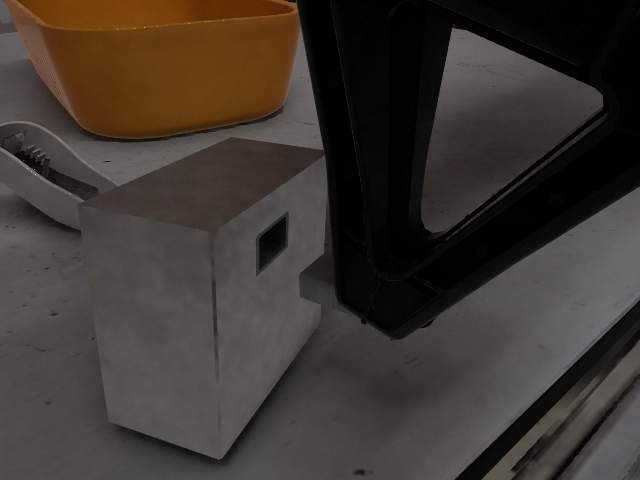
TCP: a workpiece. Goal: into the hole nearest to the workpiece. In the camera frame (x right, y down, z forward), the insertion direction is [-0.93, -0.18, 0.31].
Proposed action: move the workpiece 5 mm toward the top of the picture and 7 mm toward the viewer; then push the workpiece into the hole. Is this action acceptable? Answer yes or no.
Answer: No. That move goes the wrong way. Tilt the workpiece's rear end 4 degrees toward the top of the picture and 10 degrees away from the viewer, pivoting on its leading end. Roll it 6 degrees clockwise, as seen from its rear end. Move the workpiece 5 mm toward the top of the picture and 7 mm away from the viewer. Then guide it straight in.

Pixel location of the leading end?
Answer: [314, 272]

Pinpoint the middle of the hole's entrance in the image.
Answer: [273, 242]

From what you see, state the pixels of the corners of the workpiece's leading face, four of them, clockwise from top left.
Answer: [298, 274], [329, 248], [329, 270], [299, 297]

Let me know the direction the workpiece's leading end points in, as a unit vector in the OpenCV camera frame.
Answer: [-0.85, -0.24, 0.47]

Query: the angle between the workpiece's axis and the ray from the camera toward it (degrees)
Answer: 62 degrees

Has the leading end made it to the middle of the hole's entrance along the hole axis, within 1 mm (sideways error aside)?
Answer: no

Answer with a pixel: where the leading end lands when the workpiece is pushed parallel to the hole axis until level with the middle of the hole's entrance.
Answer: [257, 259]

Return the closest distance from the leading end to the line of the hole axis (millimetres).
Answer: 8 mm
